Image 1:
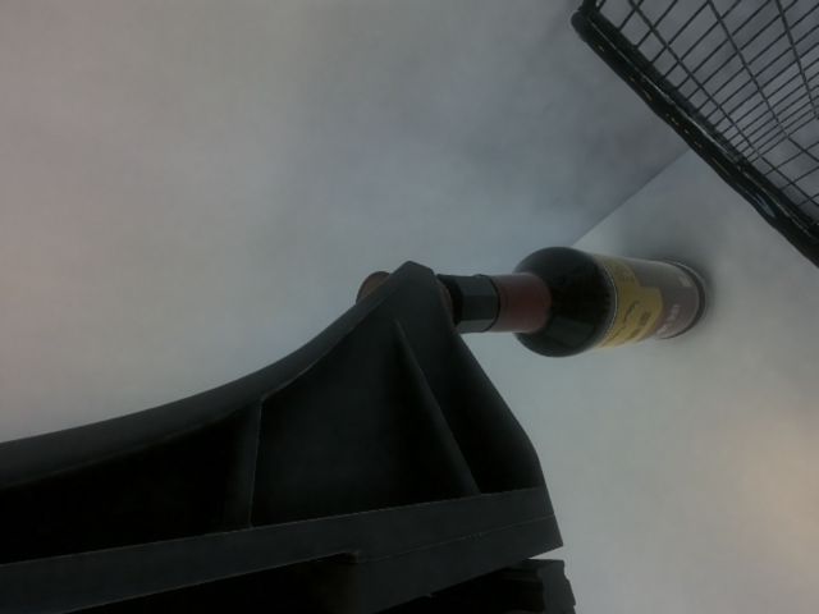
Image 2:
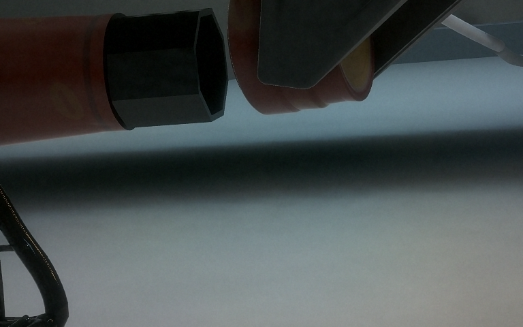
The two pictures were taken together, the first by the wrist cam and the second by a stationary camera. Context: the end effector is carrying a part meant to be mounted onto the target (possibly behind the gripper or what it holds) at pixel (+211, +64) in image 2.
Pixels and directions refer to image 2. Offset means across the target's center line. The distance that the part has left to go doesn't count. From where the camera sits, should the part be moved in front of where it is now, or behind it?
in front
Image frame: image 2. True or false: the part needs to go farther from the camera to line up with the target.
False
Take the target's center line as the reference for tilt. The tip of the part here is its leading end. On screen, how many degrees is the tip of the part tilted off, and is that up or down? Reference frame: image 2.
3.5°, down
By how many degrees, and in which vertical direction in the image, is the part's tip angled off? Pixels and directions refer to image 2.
3.5° down
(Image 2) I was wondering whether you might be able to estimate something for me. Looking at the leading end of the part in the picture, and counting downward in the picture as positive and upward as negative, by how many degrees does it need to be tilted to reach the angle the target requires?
-3.5°
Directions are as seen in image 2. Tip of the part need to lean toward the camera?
Yes
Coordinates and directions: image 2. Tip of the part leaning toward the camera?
No
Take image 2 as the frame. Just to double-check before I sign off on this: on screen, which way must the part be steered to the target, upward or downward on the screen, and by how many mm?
Downward, 3.2 mm
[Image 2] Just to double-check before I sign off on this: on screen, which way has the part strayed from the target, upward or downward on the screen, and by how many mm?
Upward, 3.2 mm
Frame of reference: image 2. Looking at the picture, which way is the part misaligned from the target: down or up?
Up
